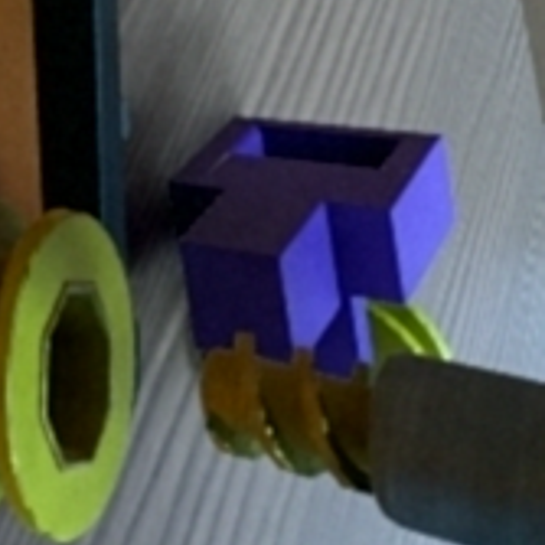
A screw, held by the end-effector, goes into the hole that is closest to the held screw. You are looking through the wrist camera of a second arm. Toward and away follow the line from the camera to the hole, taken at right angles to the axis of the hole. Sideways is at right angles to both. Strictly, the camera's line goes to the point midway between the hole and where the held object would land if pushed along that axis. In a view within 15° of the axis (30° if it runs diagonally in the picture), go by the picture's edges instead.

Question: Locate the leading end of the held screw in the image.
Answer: (212, 386)

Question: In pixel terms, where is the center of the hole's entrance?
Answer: (80, 373)

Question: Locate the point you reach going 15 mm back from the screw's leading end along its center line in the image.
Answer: (394, 435)

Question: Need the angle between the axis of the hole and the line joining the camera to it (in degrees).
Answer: 70.3

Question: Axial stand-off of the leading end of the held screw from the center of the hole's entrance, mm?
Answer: 11.6 mm

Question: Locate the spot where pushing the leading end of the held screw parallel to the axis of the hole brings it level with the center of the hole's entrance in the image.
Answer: (90, 356)

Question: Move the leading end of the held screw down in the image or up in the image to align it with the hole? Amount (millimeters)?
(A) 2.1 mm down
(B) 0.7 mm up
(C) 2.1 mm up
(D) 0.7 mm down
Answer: A

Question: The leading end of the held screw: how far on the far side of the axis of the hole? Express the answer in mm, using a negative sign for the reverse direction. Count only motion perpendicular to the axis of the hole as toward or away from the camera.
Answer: 2.5

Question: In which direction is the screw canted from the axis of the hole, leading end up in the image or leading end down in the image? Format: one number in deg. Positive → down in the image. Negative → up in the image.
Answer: -1.0

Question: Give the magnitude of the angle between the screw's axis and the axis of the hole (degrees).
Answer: 1.0
